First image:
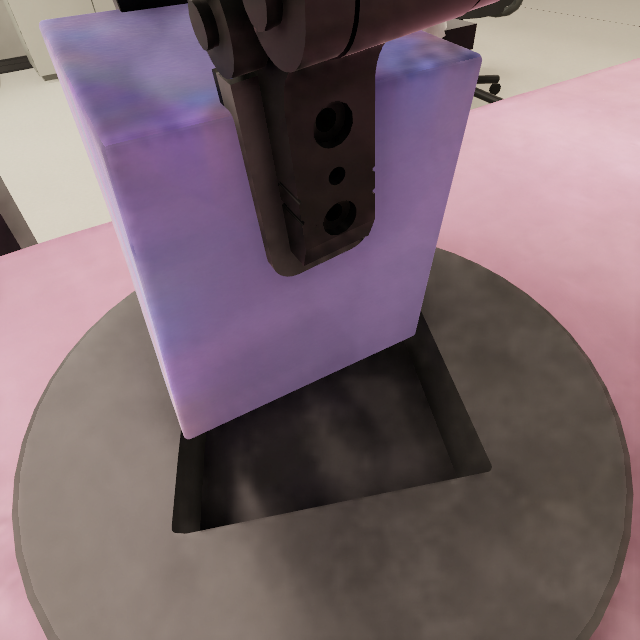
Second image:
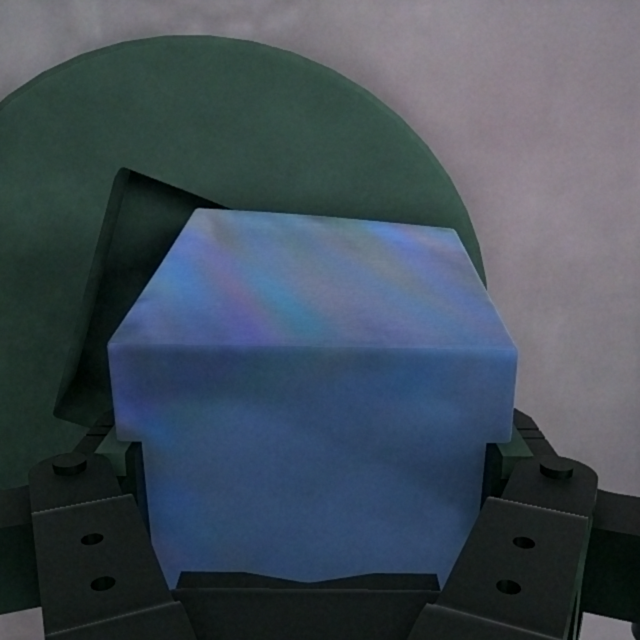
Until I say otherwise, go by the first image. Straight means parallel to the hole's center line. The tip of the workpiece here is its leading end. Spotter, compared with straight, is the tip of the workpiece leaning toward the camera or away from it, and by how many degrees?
Away from the camera, 3.5°
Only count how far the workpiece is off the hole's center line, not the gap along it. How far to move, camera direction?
29.0 mm toward the camera.
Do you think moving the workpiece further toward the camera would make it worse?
No
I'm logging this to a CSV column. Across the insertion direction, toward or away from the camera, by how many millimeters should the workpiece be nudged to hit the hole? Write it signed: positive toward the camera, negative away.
29.0
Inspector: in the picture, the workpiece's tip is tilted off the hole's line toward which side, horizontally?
Left
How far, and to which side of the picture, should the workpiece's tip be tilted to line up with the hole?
1.8° to the right
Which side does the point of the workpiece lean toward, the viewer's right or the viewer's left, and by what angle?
The viewer's left, 1.8°
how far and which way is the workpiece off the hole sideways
12.5 mm left
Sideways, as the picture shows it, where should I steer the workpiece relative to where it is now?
Further right
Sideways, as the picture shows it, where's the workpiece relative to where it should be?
Too far left
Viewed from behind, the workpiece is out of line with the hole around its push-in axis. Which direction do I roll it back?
Clockwise
